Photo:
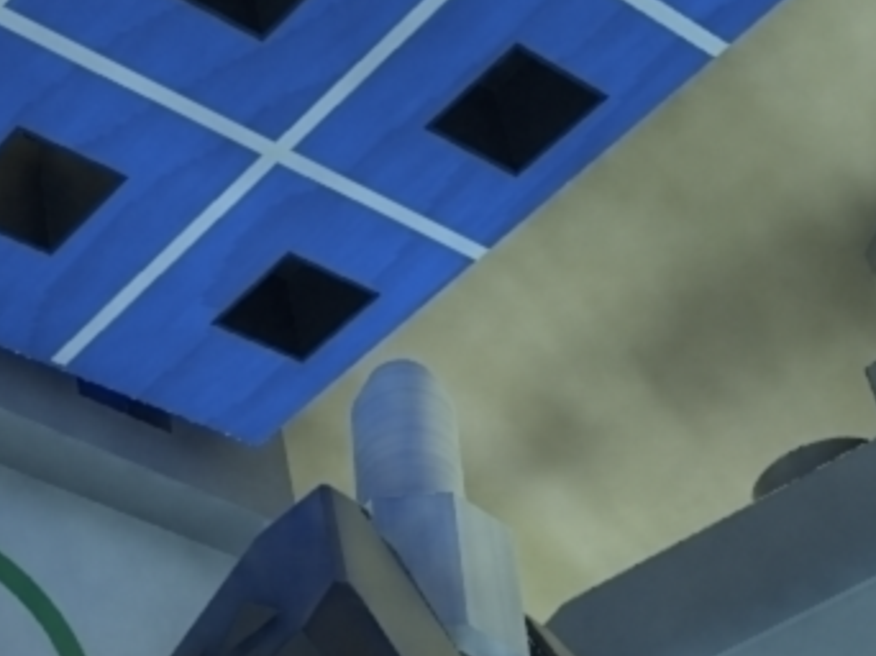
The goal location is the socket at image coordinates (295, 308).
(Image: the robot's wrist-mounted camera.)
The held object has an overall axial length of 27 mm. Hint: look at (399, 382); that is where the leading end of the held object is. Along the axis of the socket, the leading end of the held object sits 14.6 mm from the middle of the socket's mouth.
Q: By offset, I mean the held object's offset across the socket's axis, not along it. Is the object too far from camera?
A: No

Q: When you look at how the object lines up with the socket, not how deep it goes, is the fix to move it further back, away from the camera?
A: Yes

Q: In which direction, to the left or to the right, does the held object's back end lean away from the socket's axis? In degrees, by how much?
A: left, 5.3°

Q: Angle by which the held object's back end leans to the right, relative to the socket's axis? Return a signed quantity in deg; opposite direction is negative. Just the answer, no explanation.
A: -5.3

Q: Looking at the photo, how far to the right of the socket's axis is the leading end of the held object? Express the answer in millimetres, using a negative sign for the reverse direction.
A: 6

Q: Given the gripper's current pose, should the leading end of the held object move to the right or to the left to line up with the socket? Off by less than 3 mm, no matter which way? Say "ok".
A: left

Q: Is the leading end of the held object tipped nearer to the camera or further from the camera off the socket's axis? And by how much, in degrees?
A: further, 11.9°

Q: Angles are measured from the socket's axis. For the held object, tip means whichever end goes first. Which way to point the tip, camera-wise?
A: Toward the camera.
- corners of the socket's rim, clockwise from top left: (216, 322), (289, 255), (374, 295), (302, 358)
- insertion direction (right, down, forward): [-0.15, -0.80, 0.58]
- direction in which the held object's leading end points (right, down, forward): [-0.03, -0.68, 0.73]
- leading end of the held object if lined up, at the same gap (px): (329, 476)
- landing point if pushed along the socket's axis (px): (361, 212)
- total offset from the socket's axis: 10 mm
